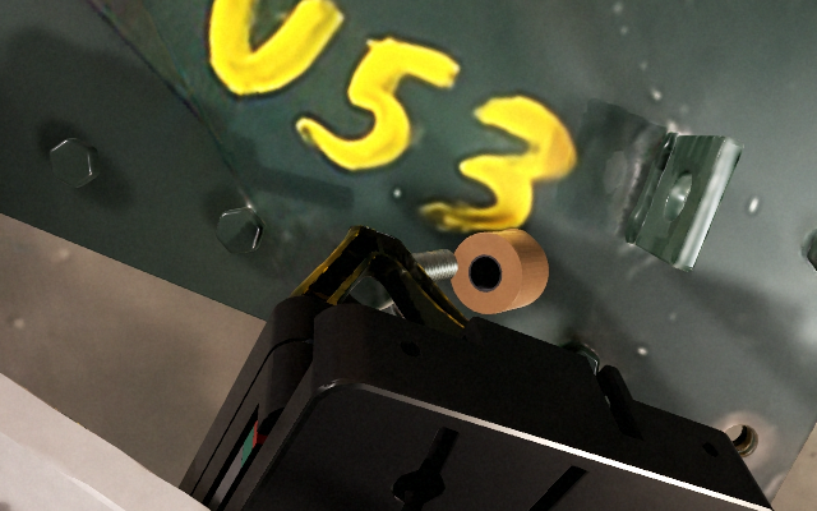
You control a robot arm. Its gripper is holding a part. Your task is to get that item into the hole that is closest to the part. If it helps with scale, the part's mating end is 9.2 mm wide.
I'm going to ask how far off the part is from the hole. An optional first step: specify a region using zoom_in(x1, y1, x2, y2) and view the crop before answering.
zoom_in(400, 180, 550, 330)
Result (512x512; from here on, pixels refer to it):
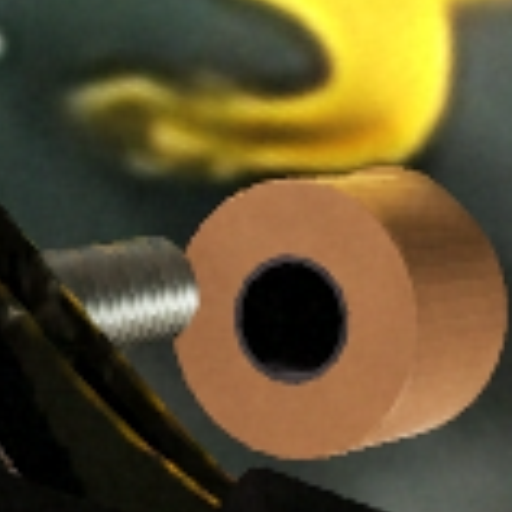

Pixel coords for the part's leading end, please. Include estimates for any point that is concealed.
x=158, y=288

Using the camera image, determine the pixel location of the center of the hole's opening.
x=290, y=319

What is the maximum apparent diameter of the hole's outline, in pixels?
115 px

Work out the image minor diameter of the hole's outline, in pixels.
100 px

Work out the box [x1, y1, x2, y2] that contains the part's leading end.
[116, 235, 202, 342]

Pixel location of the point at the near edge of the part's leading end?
x=202, y=283

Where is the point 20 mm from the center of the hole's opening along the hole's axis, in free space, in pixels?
x=189, y=333

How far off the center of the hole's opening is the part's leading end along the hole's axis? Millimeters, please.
27.2 mm

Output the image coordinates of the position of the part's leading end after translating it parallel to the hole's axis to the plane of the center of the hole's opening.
x=300, y=274

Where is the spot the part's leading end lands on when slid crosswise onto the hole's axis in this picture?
x=148, y=339

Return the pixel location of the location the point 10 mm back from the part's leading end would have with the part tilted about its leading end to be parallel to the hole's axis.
x=98, y=294

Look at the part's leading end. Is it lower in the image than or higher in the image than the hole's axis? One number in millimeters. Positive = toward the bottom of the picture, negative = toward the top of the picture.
-4.3

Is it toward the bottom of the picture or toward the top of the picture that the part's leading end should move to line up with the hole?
down

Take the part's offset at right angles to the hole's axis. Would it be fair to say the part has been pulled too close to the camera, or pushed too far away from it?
pulled

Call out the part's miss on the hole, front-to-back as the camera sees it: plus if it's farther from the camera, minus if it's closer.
-1.7 mm

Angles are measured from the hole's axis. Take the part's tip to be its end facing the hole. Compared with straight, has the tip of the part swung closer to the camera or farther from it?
closer
